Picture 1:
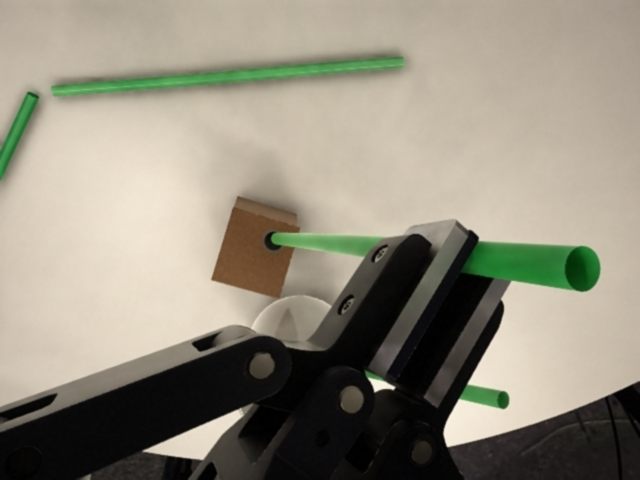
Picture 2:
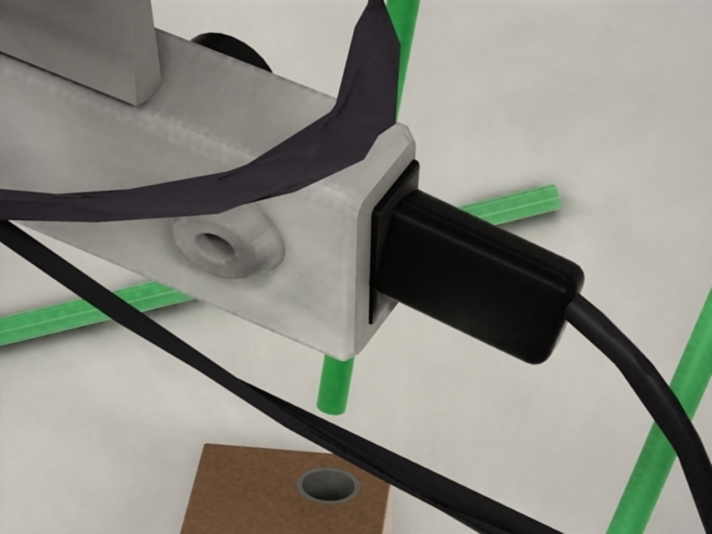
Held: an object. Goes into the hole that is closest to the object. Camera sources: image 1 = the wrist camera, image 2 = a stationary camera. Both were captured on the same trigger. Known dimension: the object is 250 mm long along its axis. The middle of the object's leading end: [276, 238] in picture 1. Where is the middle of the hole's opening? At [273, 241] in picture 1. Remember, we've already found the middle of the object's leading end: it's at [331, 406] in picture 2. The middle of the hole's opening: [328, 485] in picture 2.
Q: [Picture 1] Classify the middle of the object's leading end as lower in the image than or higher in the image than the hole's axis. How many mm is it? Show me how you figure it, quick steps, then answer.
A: Leading end at [276, 238], hole at [273, 241]
Gap along the axis ≈ 22.4 mm
Pushed straight in, it lands at [274, 238]
Its miss has a component of 3.1 px toward the top of the picture
Scale that way ≈ 1.42 px/mm
Offset = 3.1 / 1.42 = 2.2 mm
Answer: higher, 2.2 mm
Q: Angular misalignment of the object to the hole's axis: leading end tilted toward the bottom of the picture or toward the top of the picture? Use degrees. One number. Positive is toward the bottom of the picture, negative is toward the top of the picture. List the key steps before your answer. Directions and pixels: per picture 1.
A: Leading end at [276, 238]
50 mm back along its center line: [295, 240]
If it were straight, that would be at [283, 239]
The difference has a component of 0.5 px toward the bottom of the picture
At about 1.78 px/mm, that's 0.5 / 1.78 = 0.3 mm
Its back end leans asin(0.3 / 50) = 0° that way
Answer: 0
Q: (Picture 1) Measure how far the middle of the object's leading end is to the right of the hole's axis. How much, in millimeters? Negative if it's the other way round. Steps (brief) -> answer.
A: Leading end at [276, 238], hole at [273, 241]
Gap along the axis ≈ 22.4 mm
Pushed straight in, it lands at [274, 238]
Its miss has a component of 0.8 px to the right
Scale that way ≈ 1.42 px/mm
Offset = 0.8 / 1.42 = 0.6 mm
Answer: +0.6
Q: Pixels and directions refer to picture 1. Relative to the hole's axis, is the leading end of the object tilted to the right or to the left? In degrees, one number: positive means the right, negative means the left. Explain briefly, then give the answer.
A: Leading end at [276, 238]
50 mm back along its center line: [295, 240]
If it were straight, that would be at [283, 239]
The difference has a component of 12.1 px to the right
At about 1.78 px/mm, that's 12.1 / 1.78 = 6.8 mm
Its back end leans asin(6.8 / 50) = 8° that way, so its leading end points to the left
Answer: -8
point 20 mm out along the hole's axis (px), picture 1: [275, 241]
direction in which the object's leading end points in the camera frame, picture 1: [-0.29, -0.02, 0.96]
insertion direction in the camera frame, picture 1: [-0.16, -0.02, 0.99]
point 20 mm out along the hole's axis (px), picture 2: [330, 419]
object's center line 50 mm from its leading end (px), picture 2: [364, 232]
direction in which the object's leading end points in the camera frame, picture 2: [-0.16, 0.86, 0.48]
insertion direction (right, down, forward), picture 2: [-0.03, 0.86, 0.50]
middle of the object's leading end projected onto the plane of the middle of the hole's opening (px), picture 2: [328, 480]
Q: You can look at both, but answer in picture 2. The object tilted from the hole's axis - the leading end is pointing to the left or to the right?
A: left
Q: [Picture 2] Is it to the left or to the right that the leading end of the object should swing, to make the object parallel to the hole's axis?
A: right
